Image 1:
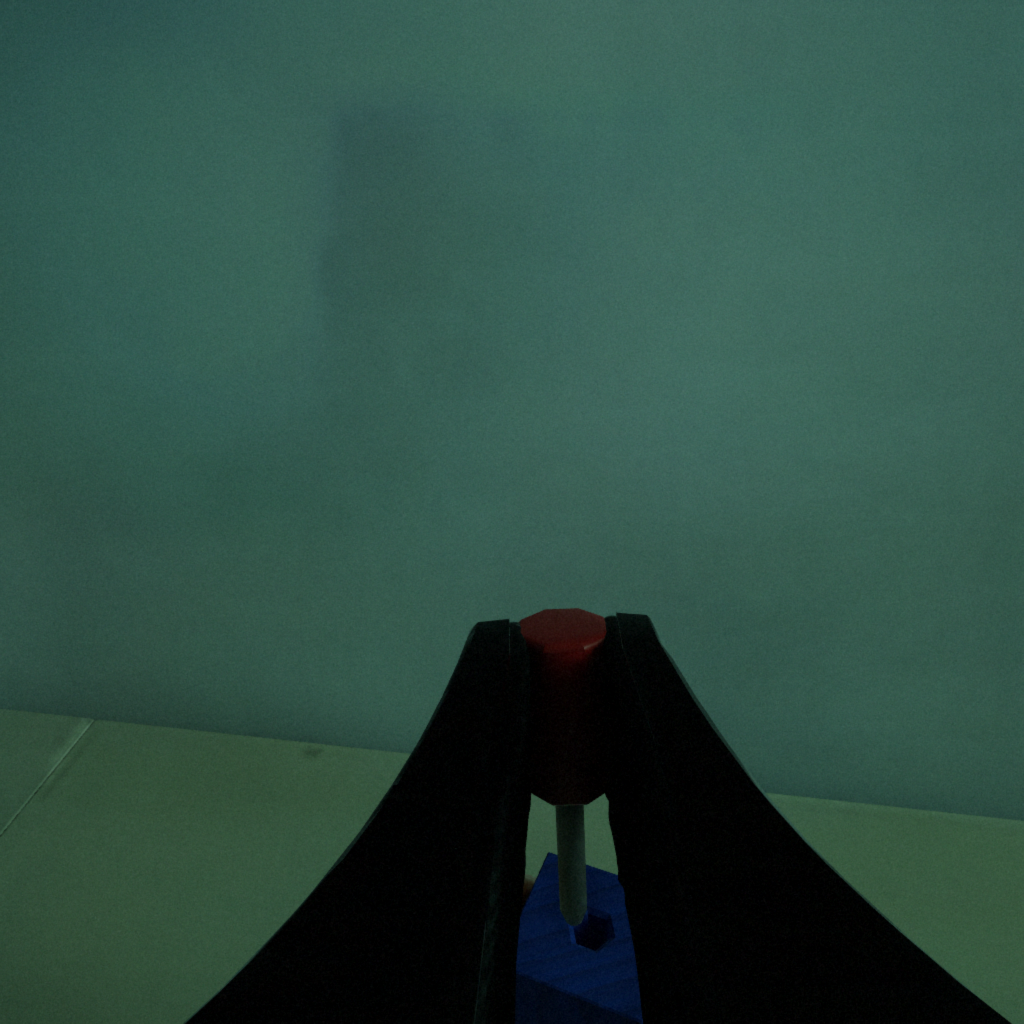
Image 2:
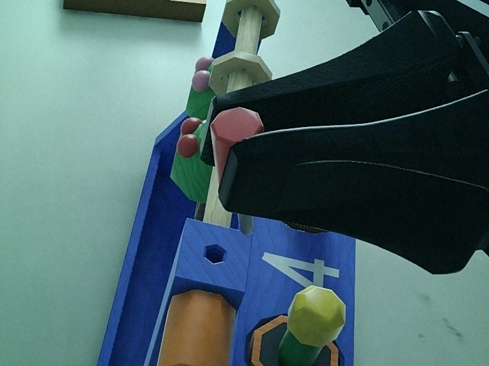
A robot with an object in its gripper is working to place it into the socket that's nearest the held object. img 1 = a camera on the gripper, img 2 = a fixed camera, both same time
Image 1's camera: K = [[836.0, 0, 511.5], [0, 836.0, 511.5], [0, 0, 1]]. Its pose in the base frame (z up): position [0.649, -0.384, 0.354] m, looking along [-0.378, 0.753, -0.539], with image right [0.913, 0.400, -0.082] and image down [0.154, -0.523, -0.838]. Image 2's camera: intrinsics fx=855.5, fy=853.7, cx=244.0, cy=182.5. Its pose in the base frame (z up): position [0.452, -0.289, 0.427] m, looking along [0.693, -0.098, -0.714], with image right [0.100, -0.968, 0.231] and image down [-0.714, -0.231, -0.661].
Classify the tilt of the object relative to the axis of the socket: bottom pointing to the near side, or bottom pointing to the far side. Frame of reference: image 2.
far side

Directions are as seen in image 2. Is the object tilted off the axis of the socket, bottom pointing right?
yes

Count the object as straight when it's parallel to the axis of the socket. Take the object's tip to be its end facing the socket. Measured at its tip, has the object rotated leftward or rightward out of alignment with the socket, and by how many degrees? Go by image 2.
Rightward, 15°

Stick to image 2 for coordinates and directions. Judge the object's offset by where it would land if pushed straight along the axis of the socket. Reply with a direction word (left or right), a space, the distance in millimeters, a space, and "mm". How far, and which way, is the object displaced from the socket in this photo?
right 7 mm

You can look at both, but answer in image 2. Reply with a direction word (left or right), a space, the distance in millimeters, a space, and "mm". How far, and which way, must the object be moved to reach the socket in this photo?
left 7 mm

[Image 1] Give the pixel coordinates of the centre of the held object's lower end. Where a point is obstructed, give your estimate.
(573, 921)

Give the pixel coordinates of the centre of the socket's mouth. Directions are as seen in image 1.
(591, 928)

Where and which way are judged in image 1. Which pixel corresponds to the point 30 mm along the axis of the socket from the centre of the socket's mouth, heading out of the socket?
(585, 810)

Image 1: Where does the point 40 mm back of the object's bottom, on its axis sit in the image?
(564, 678)

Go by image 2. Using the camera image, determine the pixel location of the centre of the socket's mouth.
(215, 253)

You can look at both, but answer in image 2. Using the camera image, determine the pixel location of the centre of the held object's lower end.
(246, 233)

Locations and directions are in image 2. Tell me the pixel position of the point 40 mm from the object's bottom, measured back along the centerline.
(238, 144)

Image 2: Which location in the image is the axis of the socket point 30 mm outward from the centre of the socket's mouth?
(236, 190)

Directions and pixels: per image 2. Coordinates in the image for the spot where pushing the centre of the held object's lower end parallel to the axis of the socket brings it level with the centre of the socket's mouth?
(237, 258)

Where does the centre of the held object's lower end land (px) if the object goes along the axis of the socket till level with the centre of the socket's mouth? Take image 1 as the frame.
(577, 969)

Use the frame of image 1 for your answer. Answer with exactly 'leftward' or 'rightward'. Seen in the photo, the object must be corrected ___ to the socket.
rightward
